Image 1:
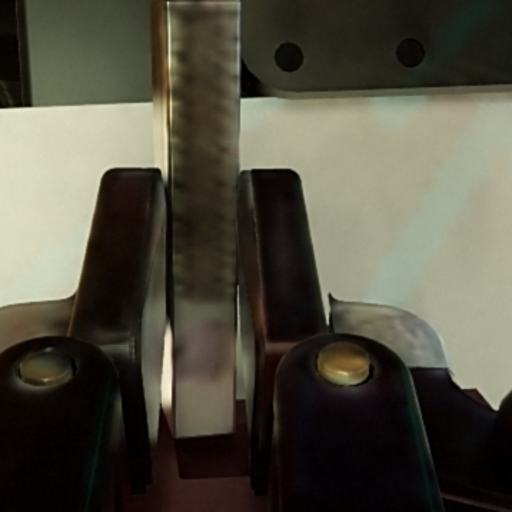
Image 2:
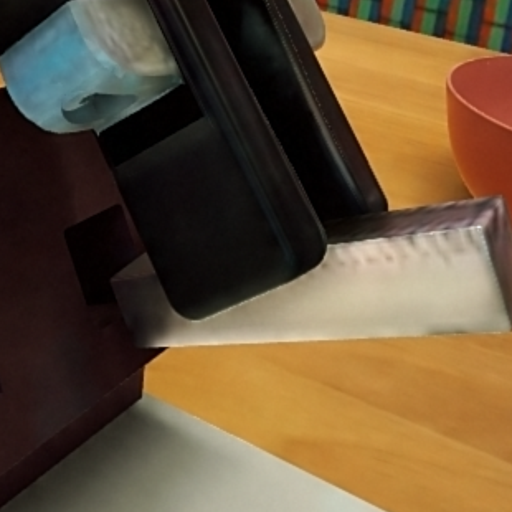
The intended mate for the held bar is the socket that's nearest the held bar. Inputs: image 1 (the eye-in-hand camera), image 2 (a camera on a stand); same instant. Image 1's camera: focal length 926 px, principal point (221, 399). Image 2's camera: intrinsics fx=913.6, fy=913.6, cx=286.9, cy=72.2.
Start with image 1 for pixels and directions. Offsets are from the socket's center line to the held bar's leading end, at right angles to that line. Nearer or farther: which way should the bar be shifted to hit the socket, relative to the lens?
Nearer
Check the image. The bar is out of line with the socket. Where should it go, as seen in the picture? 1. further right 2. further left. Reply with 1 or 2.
1
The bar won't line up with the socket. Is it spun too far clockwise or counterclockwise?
It's spun 5° too far counterclockwise.
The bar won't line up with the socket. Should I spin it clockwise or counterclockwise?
Spin it 5° clockwise.
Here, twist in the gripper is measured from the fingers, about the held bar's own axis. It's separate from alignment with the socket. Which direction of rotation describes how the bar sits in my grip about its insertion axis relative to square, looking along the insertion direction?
Counterclockwise
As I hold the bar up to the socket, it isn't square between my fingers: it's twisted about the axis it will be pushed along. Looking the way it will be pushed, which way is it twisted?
Counterclockwise
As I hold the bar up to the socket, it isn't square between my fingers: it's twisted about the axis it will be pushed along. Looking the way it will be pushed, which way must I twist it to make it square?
Clockwise
